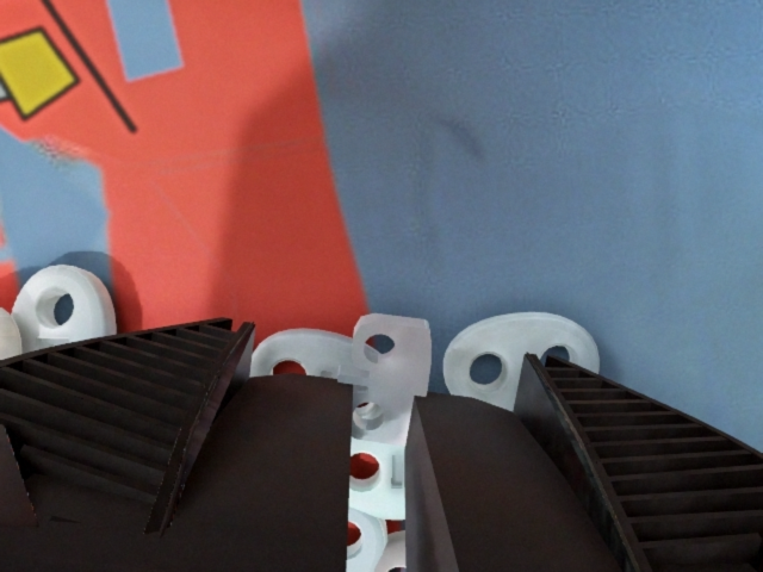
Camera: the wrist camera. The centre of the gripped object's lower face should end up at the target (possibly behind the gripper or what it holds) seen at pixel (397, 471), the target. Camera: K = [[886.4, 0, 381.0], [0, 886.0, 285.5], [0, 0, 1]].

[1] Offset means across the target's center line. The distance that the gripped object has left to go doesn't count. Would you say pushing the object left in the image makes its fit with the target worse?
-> Yes
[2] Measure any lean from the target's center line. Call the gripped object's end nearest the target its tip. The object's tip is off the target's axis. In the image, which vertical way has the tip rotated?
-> Up
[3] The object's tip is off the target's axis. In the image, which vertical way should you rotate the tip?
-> Down
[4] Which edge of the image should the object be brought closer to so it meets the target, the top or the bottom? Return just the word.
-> bottom
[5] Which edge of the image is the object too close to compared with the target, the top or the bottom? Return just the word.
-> top
